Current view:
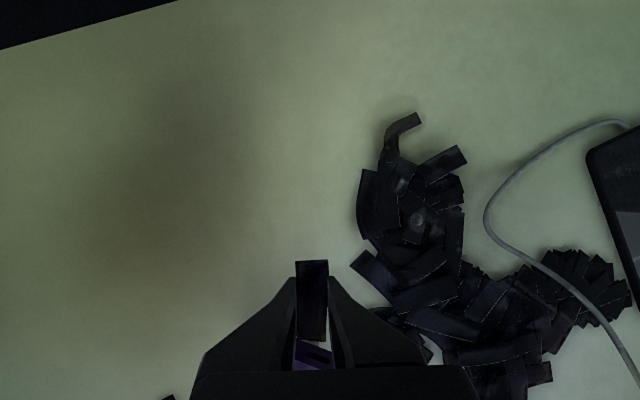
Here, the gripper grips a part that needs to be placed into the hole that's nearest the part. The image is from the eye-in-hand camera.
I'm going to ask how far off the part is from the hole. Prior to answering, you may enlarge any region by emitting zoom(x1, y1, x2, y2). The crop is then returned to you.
zoom(220, 240, 380, 400)
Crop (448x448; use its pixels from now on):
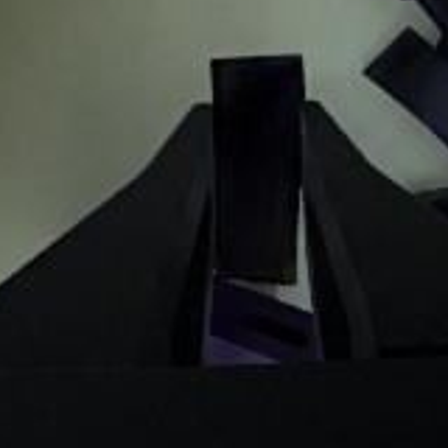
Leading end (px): (255, 282)
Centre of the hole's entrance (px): (260, 324)
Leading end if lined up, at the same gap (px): (265, 312)
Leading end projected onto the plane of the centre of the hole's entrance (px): (251, 293)

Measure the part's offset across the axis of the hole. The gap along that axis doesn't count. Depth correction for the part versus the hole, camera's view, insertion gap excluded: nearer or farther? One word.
nearer

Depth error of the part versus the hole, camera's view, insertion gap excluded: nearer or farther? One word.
farther
